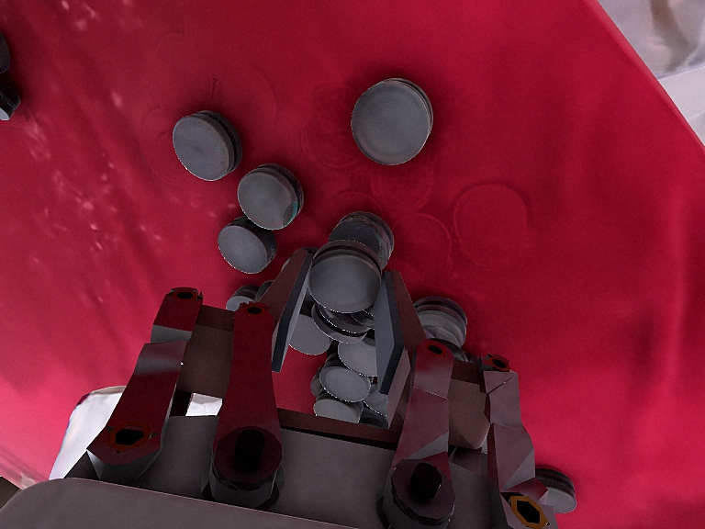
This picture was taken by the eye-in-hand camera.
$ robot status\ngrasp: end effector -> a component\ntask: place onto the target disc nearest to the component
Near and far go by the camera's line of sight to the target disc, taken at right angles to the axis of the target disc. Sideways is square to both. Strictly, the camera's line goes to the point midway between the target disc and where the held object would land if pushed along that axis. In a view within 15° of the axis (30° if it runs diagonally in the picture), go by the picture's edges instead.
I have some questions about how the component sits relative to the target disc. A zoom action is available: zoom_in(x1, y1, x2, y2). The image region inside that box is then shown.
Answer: zoom_in(310, 180, 460, 330)
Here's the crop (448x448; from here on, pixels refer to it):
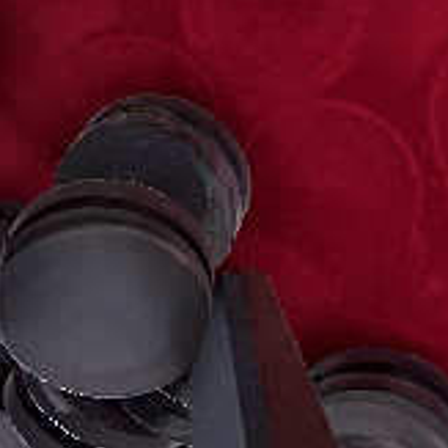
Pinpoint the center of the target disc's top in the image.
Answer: [142, 211]
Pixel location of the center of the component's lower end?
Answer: [108, 265]
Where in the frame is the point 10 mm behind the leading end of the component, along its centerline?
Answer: [101, 305]
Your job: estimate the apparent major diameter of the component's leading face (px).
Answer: 209
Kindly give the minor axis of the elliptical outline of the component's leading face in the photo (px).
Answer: 166
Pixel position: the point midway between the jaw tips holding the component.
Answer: [101, 305]
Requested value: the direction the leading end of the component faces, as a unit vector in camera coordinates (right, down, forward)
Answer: [0.10, -0.59, 0.80]
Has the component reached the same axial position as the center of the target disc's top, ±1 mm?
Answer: No
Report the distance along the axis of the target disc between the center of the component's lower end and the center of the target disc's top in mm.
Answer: 21 mm
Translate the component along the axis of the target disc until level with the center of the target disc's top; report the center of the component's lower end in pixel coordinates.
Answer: [146, 201]
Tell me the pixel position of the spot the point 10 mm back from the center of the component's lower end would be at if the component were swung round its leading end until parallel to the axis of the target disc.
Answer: [87, 301]
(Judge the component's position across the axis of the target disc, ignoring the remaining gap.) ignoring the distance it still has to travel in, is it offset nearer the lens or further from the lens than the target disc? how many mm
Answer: nearer the lens, 2 mm
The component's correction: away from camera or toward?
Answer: Away from the camera.
